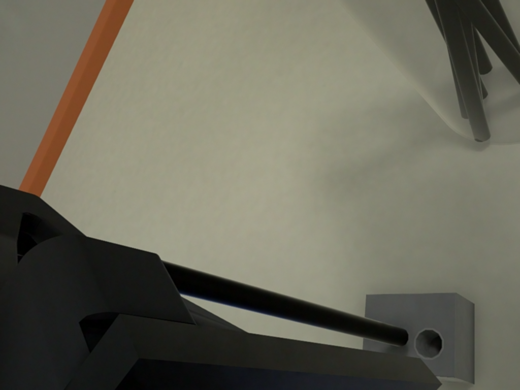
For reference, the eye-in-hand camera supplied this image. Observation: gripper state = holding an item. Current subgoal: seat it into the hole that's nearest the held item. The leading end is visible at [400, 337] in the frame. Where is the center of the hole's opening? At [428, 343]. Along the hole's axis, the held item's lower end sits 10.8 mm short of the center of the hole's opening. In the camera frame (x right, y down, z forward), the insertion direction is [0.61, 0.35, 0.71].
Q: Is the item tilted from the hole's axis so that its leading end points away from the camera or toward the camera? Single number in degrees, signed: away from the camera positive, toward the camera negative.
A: -4

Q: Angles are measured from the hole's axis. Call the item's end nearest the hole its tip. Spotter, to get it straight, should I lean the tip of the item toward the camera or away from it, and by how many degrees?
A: Away from the camera, 4°

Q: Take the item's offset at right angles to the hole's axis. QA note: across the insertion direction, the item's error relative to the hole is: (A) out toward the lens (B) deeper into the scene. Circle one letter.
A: B

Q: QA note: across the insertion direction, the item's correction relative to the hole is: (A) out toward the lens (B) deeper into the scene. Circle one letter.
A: A

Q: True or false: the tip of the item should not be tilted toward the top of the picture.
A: True

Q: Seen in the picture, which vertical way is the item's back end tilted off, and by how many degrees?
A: Down, 4°

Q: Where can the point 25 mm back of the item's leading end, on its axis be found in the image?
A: [370, 329]

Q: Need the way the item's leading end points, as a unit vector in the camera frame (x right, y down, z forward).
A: [0.69, 0.30, 0.66]

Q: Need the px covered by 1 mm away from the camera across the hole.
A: 2.1

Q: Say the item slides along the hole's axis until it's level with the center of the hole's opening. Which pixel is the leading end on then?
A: [410, 341]
